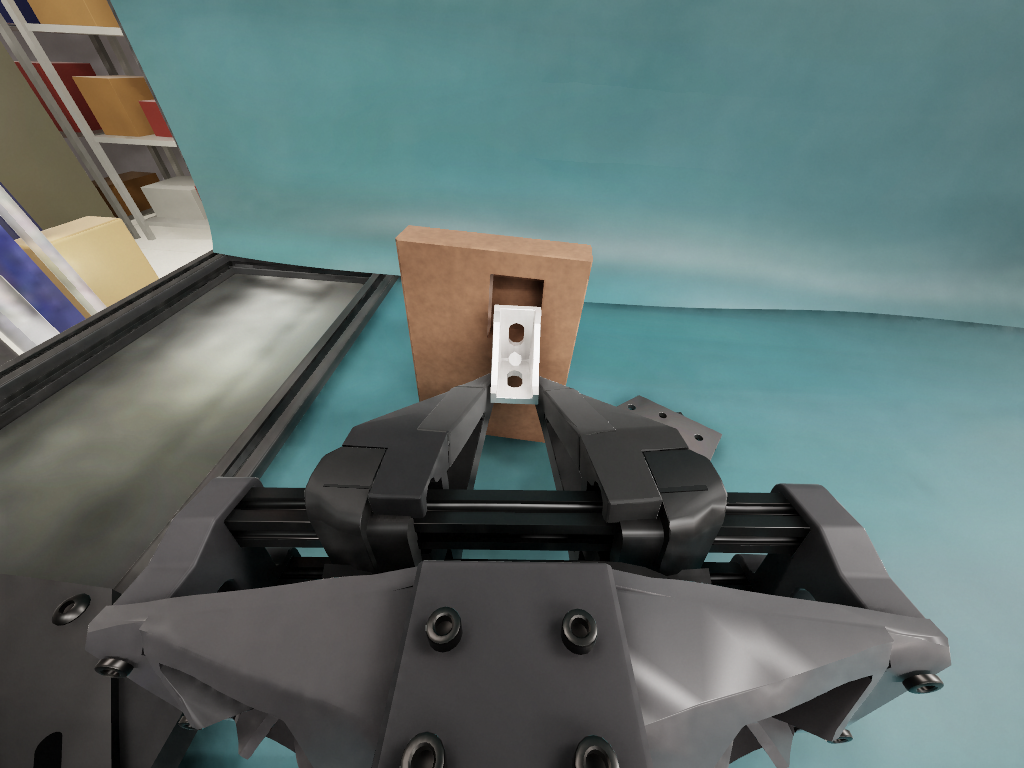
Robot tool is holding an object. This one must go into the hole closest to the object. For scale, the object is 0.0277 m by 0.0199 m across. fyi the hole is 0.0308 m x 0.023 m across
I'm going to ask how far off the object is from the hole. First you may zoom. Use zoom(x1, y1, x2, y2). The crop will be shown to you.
zoom(410, 210, 610, 410)
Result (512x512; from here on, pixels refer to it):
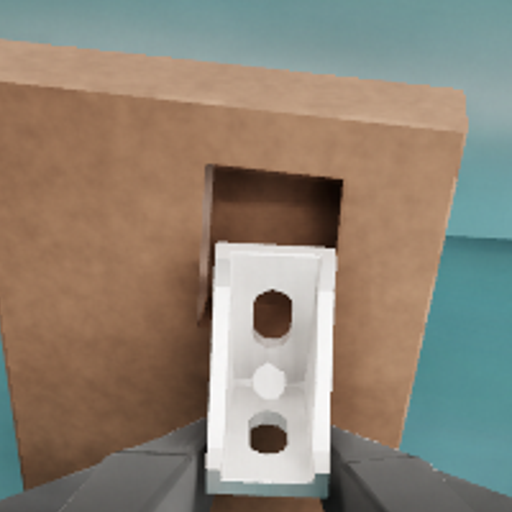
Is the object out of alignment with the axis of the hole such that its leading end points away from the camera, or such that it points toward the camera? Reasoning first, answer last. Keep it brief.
Leading end at (271, 320)
20 mm back along its center line: (270, 392)
If it were straight, that would be at (256, 394)
The difference has a component of 4.3 px toward the camera
At about 5.26 px/mm, that's 4.3 / 5.26 = 0.8 mm
Its rear end leans asin(0.8 / 20) = 2° that way, so its leading end points away from the camera
So: Away
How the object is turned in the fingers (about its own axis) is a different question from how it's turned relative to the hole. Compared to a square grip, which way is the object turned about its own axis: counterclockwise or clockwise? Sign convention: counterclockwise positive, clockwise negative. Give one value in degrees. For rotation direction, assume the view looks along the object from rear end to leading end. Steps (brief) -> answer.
Across its leading end, its midline runs from (211, 318) to (331, 322)
Square in the fingers, that would run from (211, 320) to (331, 320)
So it's rolled about 2° clockwise
So: -2
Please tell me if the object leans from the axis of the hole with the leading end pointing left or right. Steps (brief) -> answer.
Leading end at (271, 320)
20 mm back along its center line: (270, 392)
If it were straight, that would be at (256, 394)
The difference has a component of 13.3 px right
At about 6.7 px/mm, that's 13.3 / 6.7 = 2.0 mm
Its rear end leans asin(2.0 / 20) = 6° that way, so its leading end points left
So: Left
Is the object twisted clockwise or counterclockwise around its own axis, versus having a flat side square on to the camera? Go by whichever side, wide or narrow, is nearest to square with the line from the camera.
Clockwise
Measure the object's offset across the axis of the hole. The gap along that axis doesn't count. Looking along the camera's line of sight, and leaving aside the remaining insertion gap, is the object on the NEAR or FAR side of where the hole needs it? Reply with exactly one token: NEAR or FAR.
FAR
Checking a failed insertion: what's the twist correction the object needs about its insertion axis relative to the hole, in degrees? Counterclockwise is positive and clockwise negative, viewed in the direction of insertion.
-2°
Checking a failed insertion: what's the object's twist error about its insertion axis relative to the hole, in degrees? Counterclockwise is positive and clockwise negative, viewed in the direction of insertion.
2°
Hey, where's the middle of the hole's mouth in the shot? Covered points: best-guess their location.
(267, 258)
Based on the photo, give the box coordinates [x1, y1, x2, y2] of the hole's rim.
[197, 162, 347, 343]
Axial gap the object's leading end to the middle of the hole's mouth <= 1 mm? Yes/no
No
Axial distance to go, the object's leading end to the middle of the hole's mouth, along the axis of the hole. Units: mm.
6.6 mm
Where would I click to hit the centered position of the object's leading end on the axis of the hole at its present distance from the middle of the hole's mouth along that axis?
(262, 279)
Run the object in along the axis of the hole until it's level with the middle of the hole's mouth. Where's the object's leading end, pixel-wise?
(275, 299)
